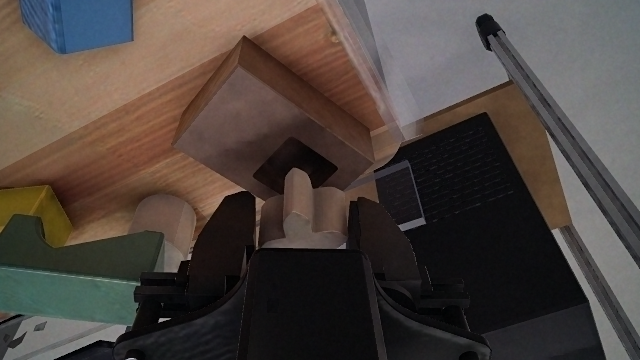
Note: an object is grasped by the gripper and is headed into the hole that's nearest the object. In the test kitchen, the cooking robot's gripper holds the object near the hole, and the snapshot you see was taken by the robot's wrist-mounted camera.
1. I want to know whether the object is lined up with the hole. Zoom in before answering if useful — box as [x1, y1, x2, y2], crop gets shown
[190, 80, 370, 260]
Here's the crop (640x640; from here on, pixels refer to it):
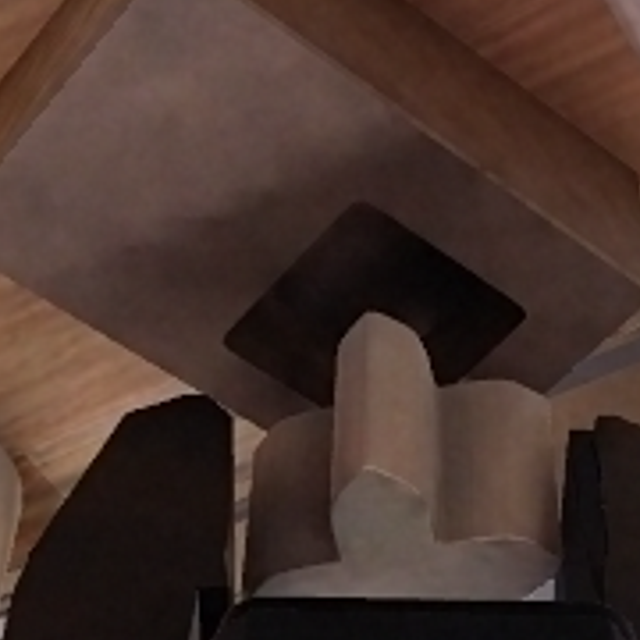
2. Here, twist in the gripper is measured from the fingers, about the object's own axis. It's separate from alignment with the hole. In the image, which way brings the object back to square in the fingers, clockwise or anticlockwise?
anticlockwise
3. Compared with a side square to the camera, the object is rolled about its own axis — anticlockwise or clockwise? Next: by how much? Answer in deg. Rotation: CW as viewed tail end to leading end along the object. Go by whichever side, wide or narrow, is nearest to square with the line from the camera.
Clockwise, 33°
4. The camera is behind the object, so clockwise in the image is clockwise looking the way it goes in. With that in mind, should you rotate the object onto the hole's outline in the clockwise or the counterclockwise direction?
Rotate it in the clockwise direction.
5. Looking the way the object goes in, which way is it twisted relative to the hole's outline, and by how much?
Counterclockwise, 7°
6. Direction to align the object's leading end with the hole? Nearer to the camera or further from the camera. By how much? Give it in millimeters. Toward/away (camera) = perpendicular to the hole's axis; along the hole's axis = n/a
Nearer, 5.7 mm
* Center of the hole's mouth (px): [373, 328]
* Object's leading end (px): [400, 427]
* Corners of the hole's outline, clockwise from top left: [359, 195], [532, 313], [387, 447], [216, 343]
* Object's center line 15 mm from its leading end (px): [399, 522]
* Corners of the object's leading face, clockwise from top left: [368, 304], [555, 399], [428, 538], [248, 454]
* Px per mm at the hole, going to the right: 8.8
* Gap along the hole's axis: 10.6 mm
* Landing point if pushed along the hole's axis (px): [400, 367]
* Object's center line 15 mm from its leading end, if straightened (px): [399, 521]
